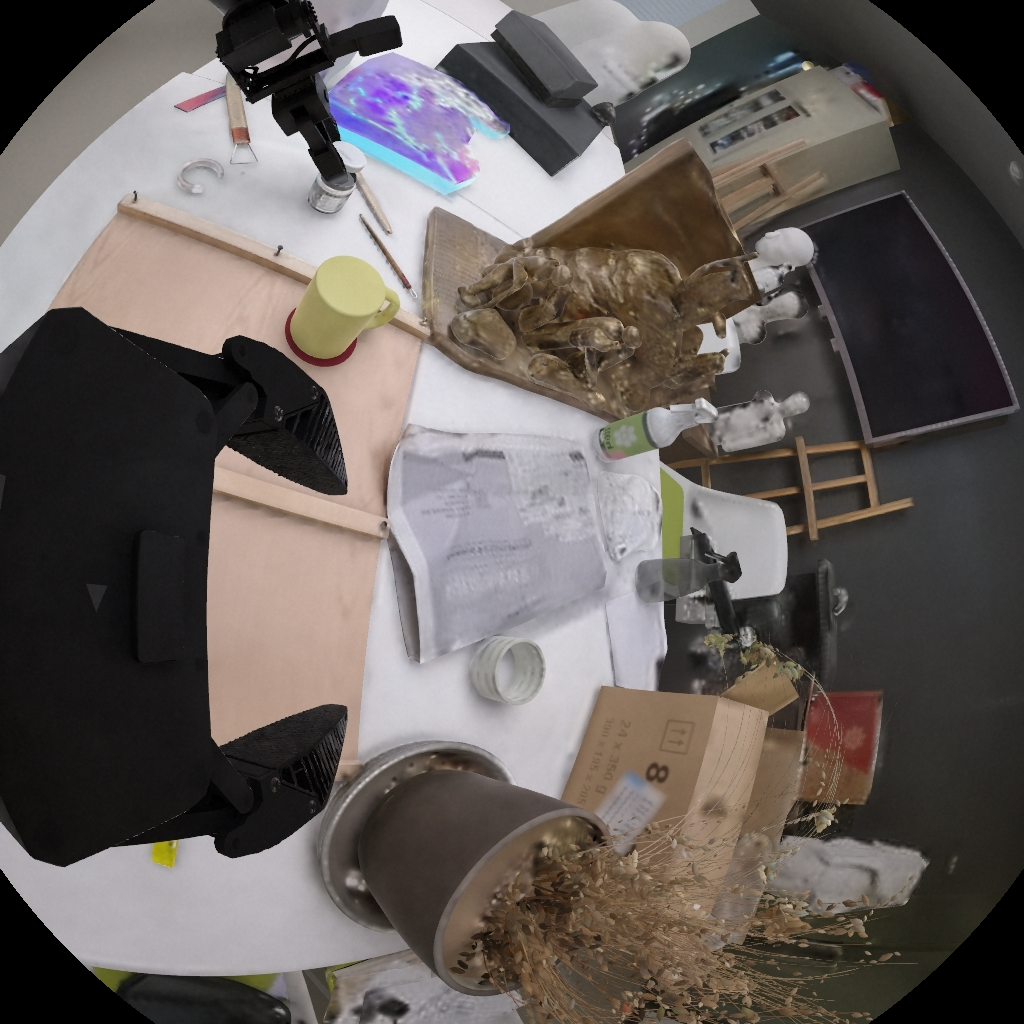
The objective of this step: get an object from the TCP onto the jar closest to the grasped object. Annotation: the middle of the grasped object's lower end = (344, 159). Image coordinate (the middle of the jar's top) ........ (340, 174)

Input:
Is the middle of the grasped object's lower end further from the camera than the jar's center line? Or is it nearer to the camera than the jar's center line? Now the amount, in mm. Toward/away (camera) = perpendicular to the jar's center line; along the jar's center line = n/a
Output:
Unclear from this view: probably between 20.0 mm further and 30.0 mm further. I'd look again from closer, or from another side.

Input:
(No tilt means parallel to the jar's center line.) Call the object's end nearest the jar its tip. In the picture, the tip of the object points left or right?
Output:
left

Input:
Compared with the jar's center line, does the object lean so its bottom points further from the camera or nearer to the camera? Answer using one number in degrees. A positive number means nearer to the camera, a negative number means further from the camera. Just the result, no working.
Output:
4

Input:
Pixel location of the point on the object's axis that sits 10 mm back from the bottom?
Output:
(348, 154)

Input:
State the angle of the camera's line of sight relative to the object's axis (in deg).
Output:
60 deg

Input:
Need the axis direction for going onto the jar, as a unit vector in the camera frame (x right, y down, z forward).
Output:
[-0.66, 0.16, 0.73]

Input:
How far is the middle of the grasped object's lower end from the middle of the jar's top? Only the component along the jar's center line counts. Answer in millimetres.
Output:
13.4 mm

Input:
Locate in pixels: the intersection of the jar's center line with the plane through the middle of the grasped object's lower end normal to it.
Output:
(344, 168)

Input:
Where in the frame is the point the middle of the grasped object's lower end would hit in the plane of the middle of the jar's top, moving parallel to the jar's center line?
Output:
(340, 165)
